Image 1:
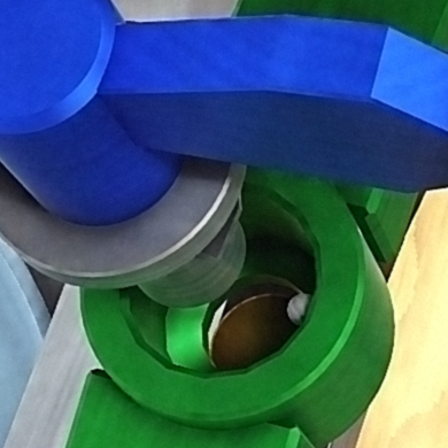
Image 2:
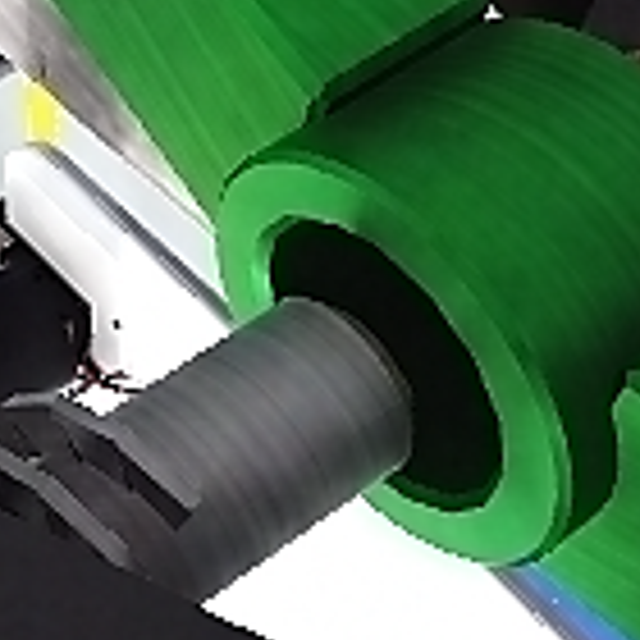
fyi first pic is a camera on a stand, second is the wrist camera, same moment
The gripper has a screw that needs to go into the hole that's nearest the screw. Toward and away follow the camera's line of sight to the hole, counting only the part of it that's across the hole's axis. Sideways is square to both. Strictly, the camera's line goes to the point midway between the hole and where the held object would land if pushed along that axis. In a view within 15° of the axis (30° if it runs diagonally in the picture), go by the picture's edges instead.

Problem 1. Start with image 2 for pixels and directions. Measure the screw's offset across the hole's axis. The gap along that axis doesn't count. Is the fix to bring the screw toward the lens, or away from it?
Away from the lens, 2.9 mm.
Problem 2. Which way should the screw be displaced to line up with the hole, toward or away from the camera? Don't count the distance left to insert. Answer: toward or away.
away
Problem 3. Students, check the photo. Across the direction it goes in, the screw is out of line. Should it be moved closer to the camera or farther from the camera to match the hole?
Farther
